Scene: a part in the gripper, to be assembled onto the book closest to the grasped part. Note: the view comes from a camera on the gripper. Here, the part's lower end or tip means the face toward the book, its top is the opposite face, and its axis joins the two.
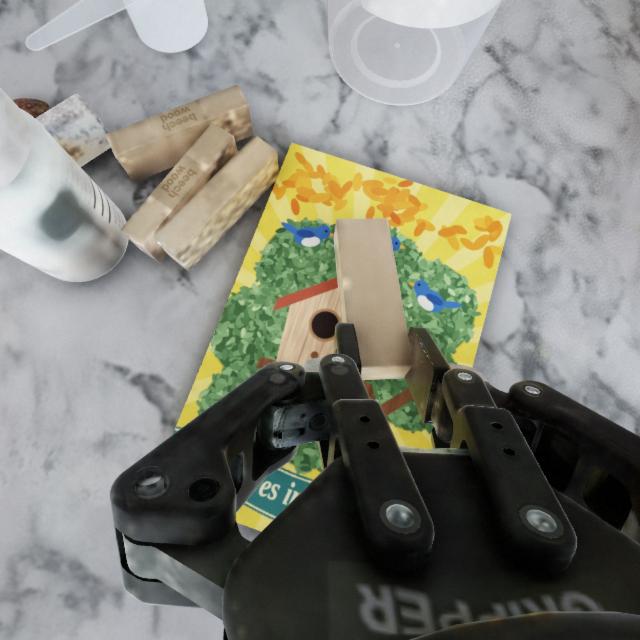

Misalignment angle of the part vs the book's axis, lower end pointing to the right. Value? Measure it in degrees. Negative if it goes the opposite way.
-2
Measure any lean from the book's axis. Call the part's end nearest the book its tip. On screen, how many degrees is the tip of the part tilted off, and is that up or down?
15°, down
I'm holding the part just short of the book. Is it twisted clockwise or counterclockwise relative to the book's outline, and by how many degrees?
Counterclockwise, 22 degrees.
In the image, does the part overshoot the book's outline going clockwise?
No.
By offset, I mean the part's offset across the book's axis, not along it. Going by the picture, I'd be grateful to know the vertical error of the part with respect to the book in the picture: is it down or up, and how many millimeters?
Up, 13.6 mm
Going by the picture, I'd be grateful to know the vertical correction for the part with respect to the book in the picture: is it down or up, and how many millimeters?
Down, 13.6 mm
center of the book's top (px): (346, 340)
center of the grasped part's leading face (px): (365, 303)
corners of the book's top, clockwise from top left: (291, 141), (512, 213), (415, 588), (148, 491)
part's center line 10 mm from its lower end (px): (369, 291)
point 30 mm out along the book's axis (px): (353, 328)
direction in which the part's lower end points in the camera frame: [-0.07, 0.46, 0.89]
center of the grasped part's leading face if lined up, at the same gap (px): (351, 331)
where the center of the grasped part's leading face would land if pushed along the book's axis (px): (359, 314)
